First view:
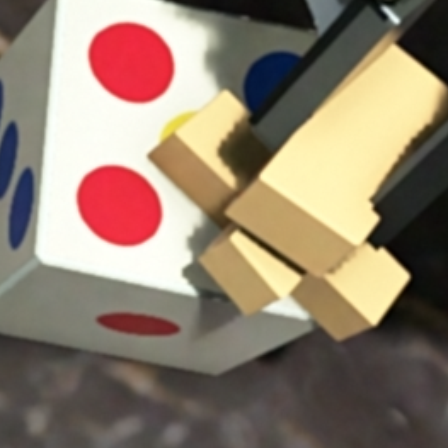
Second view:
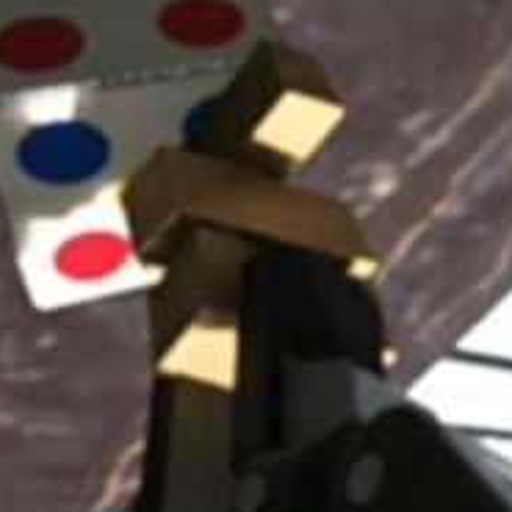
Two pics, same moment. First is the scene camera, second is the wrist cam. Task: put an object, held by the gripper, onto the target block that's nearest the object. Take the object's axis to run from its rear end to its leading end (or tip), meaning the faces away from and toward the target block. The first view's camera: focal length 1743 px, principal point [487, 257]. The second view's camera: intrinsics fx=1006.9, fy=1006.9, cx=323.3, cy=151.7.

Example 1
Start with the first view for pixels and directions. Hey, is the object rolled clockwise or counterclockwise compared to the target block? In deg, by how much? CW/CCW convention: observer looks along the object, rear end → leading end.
3 degrees counterclockwise

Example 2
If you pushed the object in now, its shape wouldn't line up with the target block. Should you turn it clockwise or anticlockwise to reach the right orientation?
Turn it clockwise.

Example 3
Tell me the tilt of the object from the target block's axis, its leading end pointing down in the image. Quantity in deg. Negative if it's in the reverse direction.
7

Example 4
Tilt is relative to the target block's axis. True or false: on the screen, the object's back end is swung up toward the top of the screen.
True

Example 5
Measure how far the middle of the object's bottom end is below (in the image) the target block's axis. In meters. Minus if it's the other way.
0.000

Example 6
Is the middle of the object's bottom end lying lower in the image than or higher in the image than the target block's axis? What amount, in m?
0.000 m

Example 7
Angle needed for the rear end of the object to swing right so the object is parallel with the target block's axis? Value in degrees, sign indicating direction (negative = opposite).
1
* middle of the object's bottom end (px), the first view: [328, 174]
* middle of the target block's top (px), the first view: [334, 184]
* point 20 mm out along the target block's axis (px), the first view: [390, 149]
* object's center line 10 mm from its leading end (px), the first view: [354, 149]
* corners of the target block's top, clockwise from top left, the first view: [381, 76], [434, 132], [285, 299], [226, 240]
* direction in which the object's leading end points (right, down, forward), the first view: [-0.49, 0.35, 0.80]
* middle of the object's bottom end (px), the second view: [266, 287]
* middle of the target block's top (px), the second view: [263, 264]
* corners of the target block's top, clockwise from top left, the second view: [177, 208], [379, 264], [333, 311], [131, 264]
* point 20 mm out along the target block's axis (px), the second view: [298, 366]
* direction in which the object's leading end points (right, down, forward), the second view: [-0.18, -0.71, 0.68]
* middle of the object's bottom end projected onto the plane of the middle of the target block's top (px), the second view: [261, 274]
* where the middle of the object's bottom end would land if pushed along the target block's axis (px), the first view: [320, 179]
